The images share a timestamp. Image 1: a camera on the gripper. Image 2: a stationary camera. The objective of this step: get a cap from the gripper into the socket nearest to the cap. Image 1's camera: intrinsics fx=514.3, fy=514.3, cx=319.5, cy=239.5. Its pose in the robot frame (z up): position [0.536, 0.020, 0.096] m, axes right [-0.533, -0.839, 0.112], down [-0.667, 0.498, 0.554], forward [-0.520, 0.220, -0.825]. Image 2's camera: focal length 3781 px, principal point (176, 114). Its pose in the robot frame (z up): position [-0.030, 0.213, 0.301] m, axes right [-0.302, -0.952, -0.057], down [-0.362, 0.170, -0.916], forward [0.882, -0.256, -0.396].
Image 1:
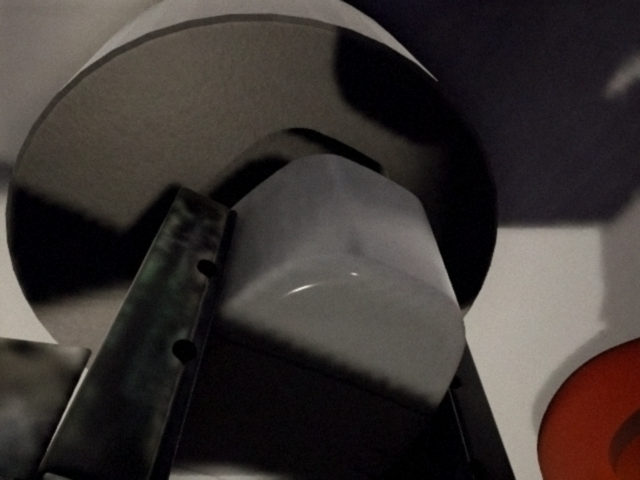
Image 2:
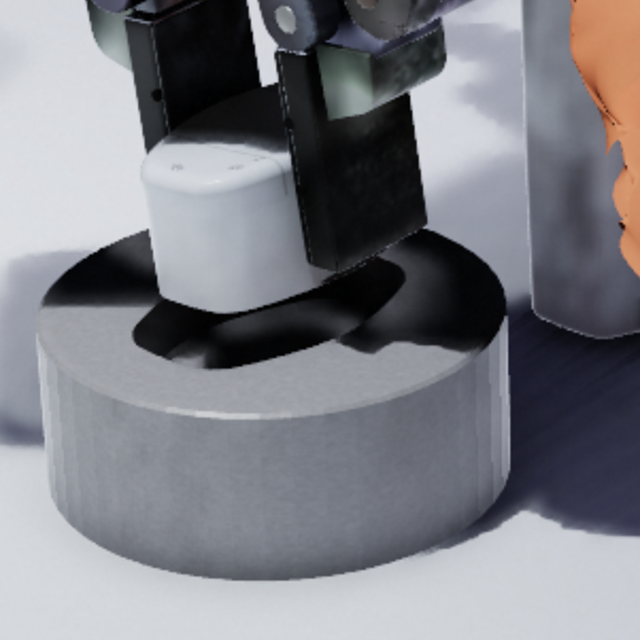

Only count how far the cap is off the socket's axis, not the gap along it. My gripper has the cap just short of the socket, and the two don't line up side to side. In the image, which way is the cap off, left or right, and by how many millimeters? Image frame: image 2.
Right, 3.5 mm
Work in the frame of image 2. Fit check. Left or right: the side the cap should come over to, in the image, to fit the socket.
Left
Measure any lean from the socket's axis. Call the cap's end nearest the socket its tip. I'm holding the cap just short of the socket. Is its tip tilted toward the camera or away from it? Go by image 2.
Toward the camera.
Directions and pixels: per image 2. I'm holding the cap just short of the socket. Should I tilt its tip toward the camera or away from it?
Away from the camera.
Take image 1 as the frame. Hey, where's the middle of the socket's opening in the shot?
(266, 269)
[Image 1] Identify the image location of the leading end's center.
(289, 298)
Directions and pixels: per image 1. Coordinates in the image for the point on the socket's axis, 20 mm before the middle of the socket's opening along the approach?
(270, 363)
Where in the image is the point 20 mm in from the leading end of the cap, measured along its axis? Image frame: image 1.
(284, 414)
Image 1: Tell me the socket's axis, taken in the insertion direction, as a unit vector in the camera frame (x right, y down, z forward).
[-0.11, -0.55, 0.83]
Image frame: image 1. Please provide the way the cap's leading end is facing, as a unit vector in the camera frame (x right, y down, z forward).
[-0.02, -0.55, 0.83]
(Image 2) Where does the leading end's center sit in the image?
(288, 250)
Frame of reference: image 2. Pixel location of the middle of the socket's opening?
(270, 304)
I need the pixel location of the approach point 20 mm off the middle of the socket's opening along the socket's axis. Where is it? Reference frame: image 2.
(264, 193)
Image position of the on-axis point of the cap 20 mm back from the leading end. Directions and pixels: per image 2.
(271, 137)
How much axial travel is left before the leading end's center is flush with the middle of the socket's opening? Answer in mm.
9.3 mm
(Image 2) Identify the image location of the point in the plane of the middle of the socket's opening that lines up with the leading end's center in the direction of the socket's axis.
(291, 302)
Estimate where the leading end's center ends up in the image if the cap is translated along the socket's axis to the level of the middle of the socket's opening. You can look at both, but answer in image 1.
(286, 260)
